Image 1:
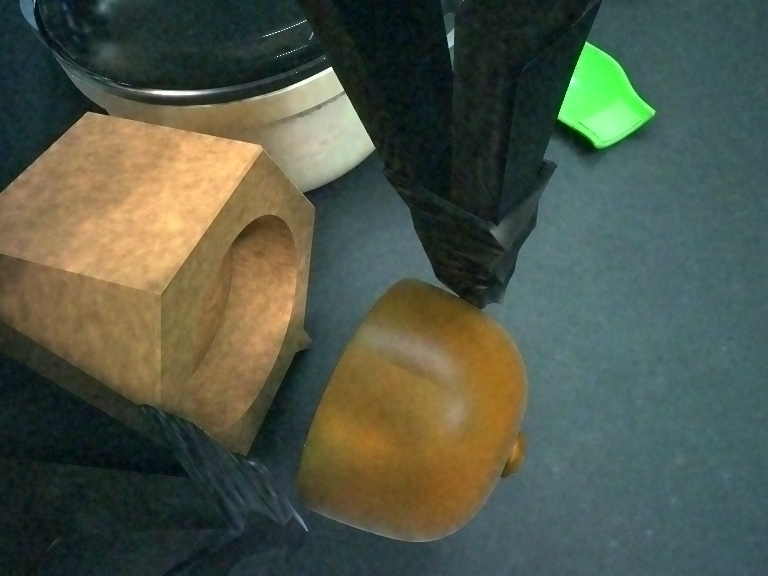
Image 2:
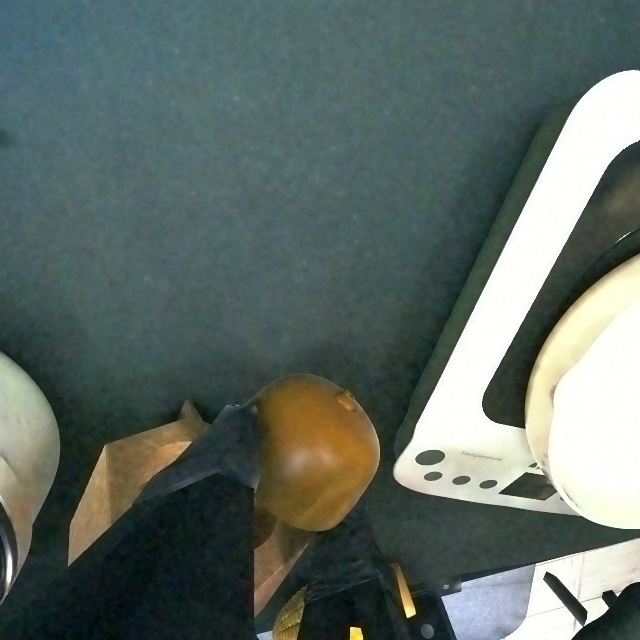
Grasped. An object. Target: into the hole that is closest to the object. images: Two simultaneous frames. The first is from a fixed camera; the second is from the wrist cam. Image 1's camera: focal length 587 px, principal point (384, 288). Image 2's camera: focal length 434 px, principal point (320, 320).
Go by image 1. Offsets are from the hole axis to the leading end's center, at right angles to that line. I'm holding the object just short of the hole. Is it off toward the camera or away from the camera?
It's off toward the camera.
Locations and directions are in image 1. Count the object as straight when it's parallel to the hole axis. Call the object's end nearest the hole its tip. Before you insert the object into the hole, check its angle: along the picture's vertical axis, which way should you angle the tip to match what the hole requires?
Down
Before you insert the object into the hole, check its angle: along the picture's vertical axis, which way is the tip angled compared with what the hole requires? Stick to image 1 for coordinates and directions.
Up
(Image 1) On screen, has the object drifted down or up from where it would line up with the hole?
Down
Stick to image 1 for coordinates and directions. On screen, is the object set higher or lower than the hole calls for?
lower
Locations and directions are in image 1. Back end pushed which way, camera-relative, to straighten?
Away from the camera.
